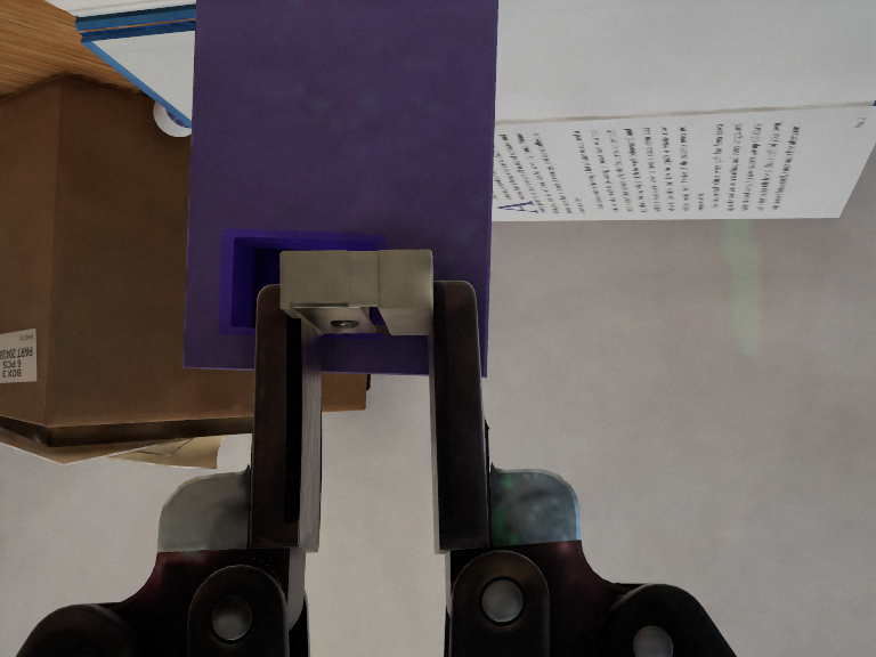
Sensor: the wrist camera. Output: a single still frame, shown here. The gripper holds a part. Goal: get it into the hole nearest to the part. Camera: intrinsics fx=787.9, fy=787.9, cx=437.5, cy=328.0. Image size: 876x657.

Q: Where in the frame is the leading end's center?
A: (374, 302)
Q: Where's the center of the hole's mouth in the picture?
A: (302, 284)
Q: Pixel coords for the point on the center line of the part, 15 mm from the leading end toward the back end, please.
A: (365, 298)
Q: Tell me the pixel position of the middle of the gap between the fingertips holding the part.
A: (368, 305)
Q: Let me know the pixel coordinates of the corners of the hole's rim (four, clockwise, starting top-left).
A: (234, 236), (374, 241), (371, 332), (230, 327)
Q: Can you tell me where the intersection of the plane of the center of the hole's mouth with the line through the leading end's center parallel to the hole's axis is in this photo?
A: (377, 305)
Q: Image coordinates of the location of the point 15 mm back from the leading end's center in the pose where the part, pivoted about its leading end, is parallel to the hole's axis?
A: (367, 297)
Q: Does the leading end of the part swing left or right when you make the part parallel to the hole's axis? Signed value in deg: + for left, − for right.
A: +1
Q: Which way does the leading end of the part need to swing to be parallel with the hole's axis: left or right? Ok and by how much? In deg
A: 1° left
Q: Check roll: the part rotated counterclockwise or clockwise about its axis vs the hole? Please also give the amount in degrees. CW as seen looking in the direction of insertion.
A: 2° counterclockwise
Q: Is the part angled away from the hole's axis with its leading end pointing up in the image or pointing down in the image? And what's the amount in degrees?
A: 0°
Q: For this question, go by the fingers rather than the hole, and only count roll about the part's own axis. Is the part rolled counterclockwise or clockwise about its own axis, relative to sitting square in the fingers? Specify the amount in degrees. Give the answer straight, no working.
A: 1° clockwise
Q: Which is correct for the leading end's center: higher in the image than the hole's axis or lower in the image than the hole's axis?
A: Lower
